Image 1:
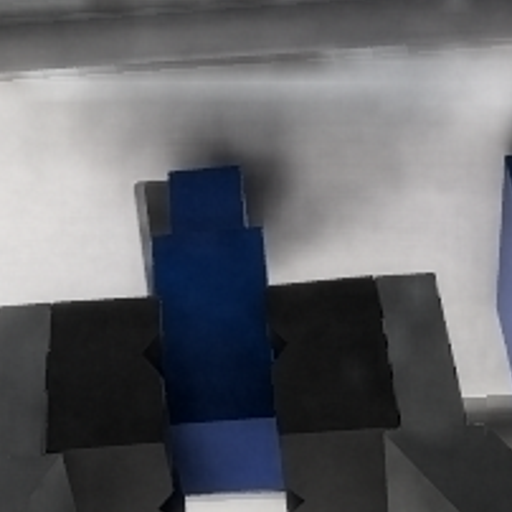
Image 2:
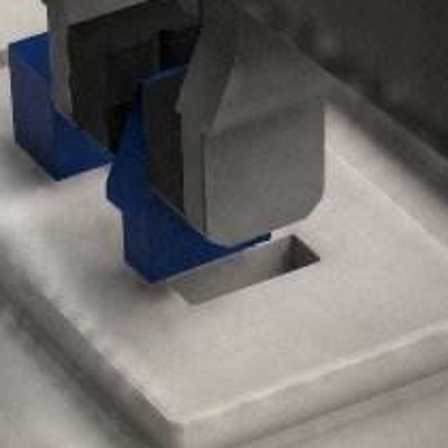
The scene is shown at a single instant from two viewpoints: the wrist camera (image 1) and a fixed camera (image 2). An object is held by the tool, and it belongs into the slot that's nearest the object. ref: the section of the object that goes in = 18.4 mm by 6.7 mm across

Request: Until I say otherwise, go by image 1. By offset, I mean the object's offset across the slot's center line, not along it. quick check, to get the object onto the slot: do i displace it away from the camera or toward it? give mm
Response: away from the camera, 4.7 mm

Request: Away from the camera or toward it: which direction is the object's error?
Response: Toward the camera.

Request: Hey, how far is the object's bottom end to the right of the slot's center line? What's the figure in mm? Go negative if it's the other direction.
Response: 3.3

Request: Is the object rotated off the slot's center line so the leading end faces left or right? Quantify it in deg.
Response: left, 1 degree

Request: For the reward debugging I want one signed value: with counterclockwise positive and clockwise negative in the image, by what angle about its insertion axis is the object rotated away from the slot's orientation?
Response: 2°
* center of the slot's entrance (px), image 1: (180, 251)
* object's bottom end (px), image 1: (213, 237)
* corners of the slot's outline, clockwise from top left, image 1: (133, 183), (211, 178), (225, 315), (152, 319)
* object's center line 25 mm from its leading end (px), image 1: (228, 455)
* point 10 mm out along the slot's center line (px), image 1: (183, 329)
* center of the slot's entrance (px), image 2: (242, 268)
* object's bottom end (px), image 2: (198, 249)
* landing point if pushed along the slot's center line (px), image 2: (198, 266)
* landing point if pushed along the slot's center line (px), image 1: (212, 217)
